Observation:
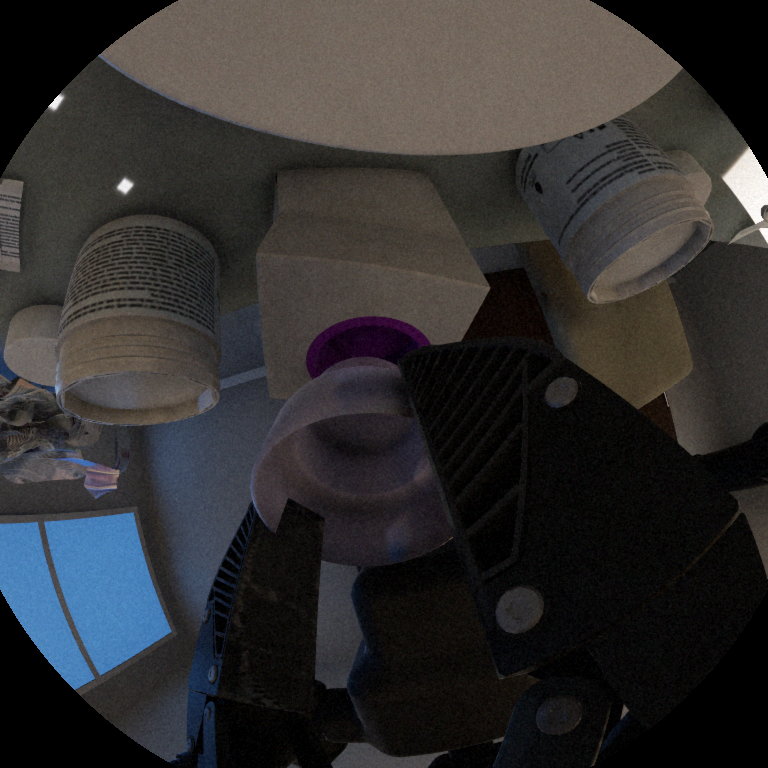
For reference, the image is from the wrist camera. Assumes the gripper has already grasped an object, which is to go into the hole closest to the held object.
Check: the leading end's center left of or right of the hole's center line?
left
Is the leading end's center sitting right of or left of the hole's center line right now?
left
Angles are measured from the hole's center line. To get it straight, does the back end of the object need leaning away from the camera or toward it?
Away from the camera
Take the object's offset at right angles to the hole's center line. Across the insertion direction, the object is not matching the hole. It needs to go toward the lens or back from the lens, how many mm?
Toward the lens, 4 mm.
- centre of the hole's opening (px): (370, 365)
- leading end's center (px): (364, 406)
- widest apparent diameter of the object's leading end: 107 px
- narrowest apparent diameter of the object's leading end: 93 px
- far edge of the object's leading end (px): (366, 449)
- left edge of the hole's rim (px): (317, 367)
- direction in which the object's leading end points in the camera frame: [-0.07, -0.43, 0.90]
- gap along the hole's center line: 19 mm
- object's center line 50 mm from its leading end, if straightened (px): (369, 528)
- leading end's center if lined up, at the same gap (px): (372, 400)
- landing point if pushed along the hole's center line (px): (363, 371)
